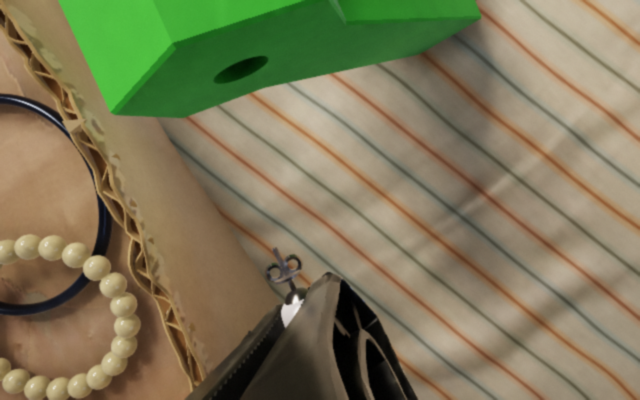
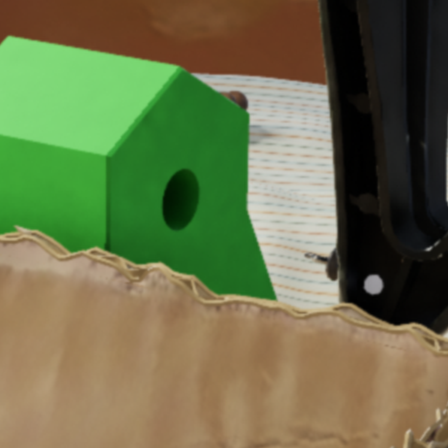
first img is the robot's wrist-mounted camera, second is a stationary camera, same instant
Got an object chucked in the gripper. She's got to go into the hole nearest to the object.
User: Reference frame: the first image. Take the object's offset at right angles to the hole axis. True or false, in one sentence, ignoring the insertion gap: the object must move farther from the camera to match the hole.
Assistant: False, it must not move farther from the camera.
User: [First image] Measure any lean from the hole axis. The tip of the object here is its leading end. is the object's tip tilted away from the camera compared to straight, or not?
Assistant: no
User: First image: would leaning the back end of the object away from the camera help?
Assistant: no
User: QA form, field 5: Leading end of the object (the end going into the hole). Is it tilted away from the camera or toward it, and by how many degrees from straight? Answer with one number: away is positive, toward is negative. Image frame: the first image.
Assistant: -4°
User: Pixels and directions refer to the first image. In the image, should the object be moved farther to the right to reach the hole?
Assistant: Yes
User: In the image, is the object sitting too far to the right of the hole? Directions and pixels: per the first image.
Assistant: No
